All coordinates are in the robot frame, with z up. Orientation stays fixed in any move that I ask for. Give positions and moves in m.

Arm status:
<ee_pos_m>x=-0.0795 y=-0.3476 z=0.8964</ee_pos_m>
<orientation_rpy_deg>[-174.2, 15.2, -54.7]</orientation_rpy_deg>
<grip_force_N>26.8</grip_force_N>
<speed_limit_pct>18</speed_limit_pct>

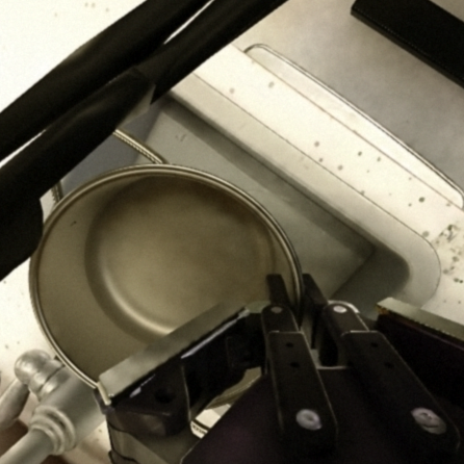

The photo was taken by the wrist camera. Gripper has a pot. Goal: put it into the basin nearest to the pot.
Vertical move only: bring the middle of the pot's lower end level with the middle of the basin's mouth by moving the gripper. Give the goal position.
x=-0.0795 y=-0.3476 z=0.8826
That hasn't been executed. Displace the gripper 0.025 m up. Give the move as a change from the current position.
x=0.0000 y=0.0000 z=0.0250
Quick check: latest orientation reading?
[-174.2, 15.2, -54.7]
